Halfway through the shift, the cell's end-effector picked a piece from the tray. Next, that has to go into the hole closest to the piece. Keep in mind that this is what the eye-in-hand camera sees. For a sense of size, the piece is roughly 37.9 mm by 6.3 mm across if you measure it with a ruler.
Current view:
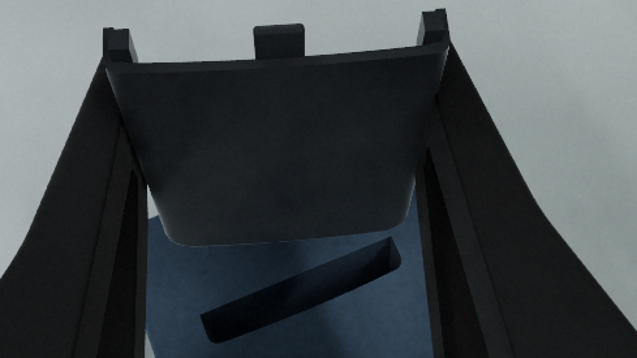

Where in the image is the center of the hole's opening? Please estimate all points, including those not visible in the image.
(304,291)
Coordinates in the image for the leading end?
(287,225)
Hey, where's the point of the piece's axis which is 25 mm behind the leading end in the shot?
(284,162)
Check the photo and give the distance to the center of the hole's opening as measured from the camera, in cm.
19.0 cm
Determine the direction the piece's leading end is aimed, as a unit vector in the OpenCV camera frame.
[-0.06, 0.44, 0.90]
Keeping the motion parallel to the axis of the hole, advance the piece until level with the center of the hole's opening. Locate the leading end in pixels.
(299,277)
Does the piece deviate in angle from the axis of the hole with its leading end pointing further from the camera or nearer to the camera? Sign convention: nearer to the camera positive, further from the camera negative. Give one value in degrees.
1
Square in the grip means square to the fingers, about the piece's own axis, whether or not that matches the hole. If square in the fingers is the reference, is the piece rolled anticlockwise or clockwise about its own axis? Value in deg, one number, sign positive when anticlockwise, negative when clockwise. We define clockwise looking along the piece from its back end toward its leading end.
1
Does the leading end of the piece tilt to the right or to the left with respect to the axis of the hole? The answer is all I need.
Left
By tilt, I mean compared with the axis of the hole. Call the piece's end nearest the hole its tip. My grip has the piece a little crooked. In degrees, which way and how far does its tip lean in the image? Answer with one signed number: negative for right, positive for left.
3°
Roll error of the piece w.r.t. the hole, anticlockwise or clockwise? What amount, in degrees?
17 degrees clockwise
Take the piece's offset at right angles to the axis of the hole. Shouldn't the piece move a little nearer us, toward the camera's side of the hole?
Yes
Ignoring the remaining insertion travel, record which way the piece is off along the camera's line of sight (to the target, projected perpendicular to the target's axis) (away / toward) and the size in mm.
Away, 3 mm
